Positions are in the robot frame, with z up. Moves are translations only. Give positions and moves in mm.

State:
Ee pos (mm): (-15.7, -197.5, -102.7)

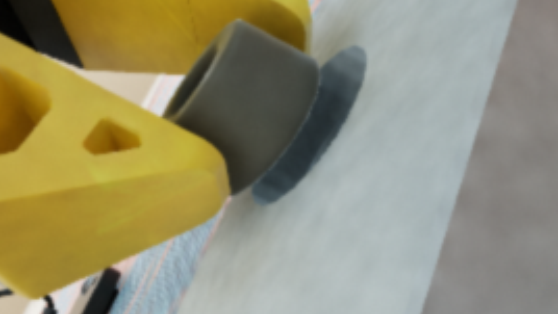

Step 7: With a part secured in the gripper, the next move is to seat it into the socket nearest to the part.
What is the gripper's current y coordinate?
-197.5 mm
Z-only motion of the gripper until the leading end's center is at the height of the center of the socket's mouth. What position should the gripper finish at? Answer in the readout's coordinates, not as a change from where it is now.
(-15.7, -197.5, -105.7)
